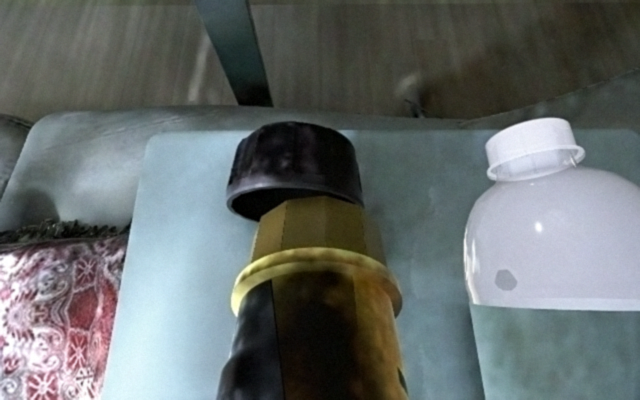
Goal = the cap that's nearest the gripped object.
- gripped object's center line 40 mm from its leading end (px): [316, 363]

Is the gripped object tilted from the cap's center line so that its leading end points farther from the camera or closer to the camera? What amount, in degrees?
farther, 28 deg

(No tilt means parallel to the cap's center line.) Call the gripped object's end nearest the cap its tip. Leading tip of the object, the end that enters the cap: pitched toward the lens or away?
Away
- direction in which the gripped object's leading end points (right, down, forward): [0.00, -0.67, 0.74]

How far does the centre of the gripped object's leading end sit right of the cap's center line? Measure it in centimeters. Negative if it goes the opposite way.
0.8

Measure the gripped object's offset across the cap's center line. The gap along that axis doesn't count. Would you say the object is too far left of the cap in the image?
No
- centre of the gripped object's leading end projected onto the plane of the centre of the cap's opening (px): [318, 212]
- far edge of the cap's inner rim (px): [297, 227]
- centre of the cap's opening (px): [295, 211]
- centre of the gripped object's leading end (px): [317, 242]
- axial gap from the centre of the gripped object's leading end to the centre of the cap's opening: 1.2 cm
